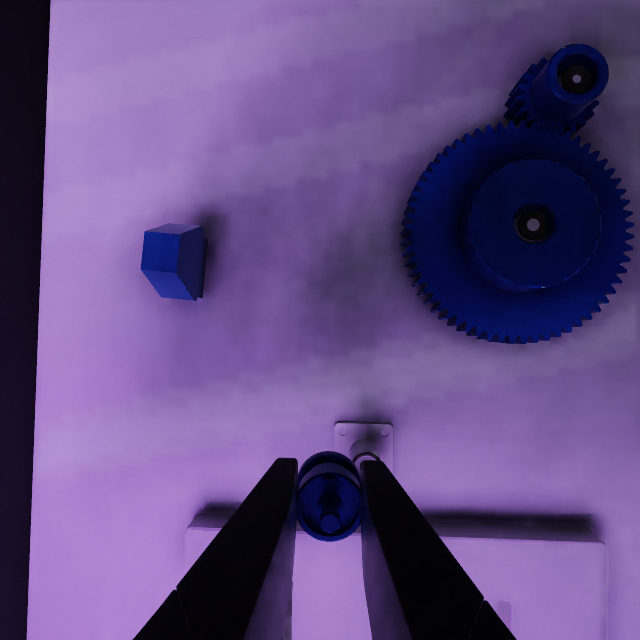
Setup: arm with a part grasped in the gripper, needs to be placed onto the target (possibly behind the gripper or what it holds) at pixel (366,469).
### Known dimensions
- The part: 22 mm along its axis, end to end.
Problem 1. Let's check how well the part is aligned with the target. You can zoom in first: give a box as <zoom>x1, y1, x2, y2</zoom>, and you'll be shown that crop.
<zoom>240, 380, 410, 550</zoom>
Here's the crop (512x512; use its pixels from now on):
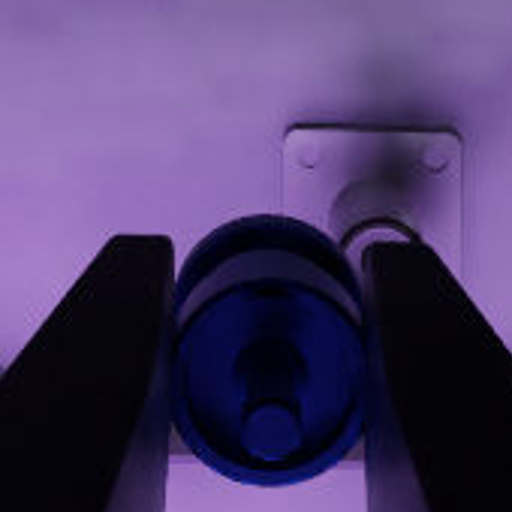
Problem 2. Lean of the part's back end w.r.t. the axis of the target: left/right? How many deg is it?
Right, 2°
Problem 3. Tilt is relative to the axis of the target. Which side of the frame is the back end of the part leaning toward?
Right
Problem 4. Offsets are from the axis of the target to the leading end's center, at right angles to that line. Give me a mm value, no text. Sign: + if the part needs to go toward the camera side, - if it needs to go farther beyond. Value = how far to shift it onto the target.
-2.2
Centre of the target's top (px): [381, 268]
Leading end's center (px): [267, 307]
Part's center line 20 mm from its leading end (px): [271, 416]
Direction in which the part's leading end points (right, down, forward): [0.01, 0.03, 1.00]
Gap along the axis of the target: 14.5 mm
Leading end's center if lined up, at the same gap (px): [394, 327]
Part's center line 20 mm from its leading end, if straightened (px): [261, 417]
